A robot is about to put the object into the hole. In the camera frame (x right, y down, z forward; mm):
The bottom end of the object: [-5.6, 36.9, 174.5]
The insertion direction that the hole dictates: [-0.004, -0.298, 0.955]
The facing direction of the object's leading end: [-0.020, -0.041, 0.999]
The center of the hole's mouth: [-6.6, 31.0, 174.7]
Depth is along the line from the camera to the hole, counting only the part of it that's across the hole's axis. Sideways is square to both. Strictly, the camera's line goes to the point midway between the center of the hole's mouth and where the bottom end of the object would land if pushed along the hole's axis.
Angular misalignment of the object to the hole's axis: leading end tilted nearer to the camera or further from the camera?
Further
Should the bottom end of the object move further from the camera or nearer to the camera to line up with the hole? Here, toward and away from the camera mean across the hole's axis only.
Nearer
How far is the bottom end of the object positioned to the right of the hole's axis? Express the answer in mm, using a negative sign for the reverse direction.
1
